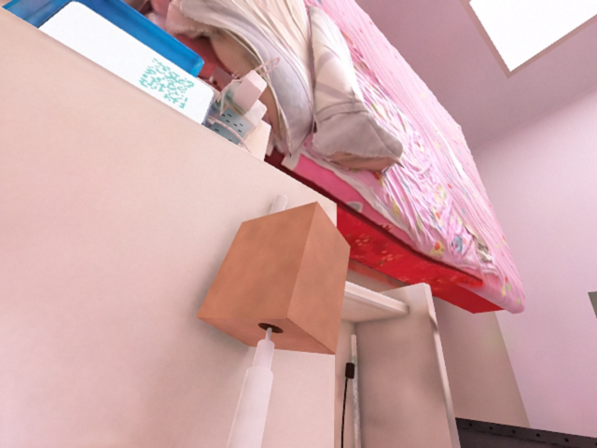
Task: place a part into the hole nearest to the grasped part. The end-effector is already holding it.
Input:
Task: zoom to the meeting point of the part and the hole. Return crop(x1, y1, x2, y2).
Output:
crop(200, 280, 340, 420)
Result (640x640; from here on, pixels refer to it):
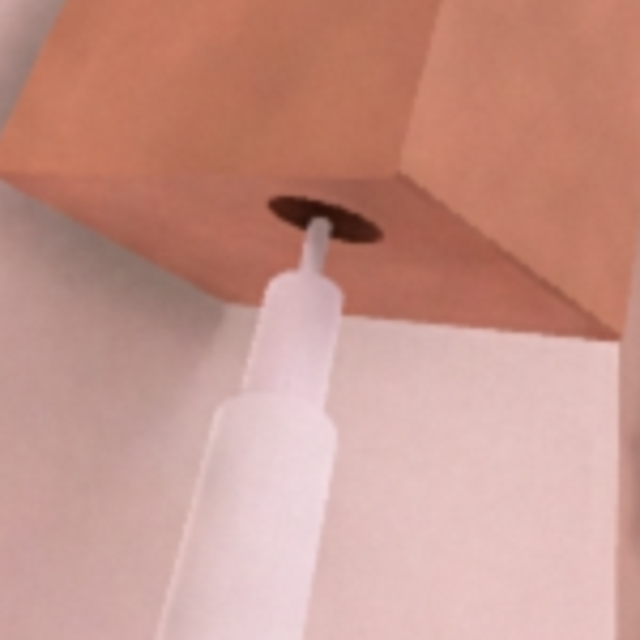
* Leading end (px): (321, 219)
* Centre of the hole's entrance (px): (325, 220)
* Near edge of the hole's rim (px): (330, 203)
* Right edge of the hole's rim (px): (384, 238)
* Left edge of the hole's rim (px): (266, 202)
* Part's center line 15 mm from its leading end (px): (278, 415)
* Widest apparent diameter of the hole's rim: 122 px
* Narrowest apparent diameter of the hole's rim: 34 px
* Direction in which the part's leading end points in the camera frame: [0.10, -0.53, 0.84]
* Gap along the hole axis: 1.3 mm
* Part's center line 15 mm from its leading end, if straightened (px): (256, 437)
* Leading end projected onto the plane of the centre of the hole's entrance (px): (326, 202)
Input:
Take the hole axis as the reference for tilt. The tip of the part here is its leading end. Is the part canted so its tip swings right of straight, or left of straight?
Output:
Left
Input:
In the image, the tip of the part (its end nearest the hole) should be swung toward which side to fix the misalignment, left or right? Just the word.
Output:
right
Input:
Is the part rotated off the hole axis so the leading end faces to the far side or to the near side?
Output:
Far side
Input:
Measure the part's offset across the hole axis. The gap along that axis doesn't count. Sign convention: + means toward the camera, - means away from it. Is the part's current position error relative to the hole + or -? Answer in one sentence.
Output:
The error is +.
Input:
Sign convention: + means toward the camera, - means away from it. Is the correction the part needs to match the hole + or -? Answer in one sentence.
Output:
The correction is -.
